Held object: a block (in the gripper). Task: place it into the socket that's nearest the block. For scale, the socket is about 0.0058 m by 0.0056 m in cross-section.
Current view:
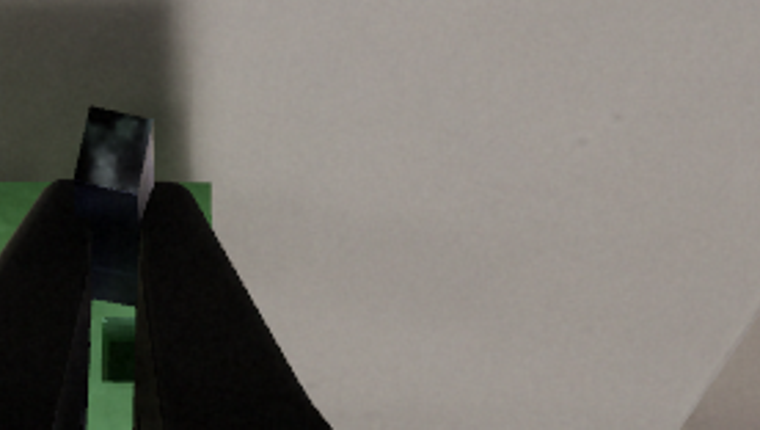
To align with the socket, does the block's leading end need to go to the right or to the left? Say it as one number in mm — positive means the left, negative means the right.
-0.2
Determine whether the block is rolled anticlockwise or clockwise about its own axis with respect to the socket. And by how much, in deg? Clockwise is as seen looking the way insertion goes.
Clockwise, 10.1°
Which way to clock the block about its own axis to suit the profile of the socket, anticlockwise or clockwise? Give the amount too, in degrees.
Anticlockwise, 10.1°
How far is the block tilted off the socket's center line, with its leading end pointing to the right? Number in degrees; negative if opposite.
+0.9
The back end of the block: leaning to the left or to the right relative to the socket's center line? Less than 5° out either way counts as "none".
none
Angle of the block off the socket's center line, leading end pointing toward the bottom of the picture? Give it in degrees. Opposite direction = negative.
+5.4
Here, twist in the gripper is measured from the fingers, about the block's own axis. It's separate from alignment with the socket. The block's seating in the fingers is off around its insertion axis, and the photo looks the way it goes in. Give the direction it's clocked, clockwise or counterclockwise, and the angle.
clockwise, 9.6°
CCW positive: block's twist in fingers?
-9.6°
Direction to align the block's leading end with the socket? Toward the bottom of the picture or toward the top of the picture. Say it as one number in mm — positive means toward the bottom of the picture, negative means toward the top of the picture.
+0.4
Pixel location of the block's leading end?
(116, 269)
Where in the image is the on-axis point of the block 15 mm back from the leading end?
(102, 194)
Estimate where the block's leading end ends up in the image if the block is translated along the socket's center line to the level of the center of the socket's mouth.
(131, 345)
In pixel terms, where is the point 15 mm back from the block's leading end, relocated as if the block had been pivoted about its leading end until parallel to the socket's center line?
(105, 216)
